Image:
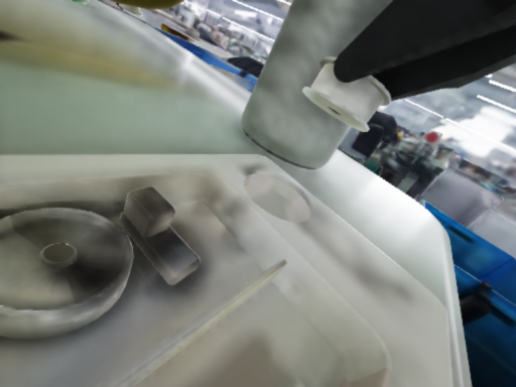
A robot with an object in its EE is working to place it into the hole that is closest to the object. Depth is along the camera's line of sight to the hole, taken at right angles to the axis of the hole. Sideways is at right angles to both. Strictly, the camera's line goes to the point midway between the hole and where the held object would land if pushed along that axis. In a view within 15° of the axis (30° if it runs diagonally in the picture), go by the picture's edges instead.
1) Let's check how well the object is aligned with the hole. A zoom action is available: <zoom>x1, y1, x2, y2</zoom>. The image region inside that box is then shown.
<zoom>200, 60, 440, 300</zoom>
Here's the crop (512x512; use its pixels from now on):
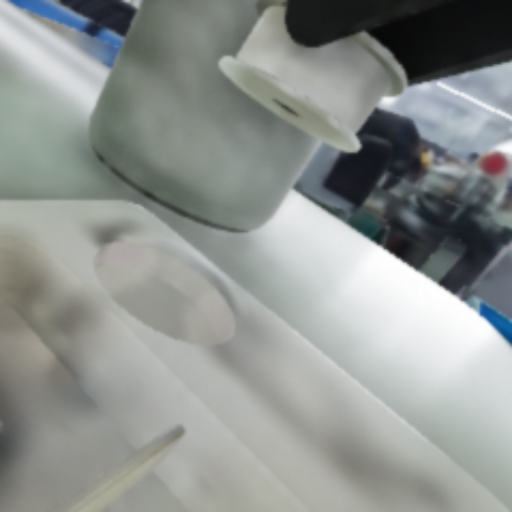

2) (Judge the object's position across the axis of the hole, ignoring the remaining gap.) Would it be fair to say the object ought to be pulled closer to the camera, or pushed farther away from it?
pulled

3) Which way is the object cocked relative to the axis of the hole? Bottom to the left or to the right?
Left

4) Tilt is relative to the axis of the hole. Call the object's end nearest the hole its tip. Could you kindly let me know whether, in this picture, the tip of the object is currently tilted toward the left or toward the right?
The tip is tilted toward the left.

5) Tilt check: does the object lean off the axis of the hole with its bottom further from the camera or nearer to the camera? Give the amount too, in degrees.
Nearer, 9.5°

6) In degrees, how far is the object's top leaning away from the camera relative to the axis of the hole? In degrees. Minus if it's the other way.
9.5

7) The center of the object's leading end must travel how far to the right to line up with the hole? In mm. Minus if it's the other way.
-1.4

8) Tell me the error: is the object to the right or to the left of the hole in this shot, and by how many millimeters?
To the right, 1.4 millimeters
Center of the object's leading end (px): (285, 109)
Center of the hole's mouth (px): (165, 288)
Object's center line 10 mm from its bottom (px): (327, 48)
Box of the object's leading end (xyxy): [218, 62, 356, 153]
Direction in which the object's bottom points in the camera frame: [-0.52, 0.79, 0.33]

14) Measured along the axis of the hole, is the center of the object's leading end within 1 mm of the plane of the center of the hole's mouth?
No
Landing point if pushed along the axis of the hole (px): (184, 273)
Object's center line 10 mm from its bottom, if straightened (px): (325, 44)
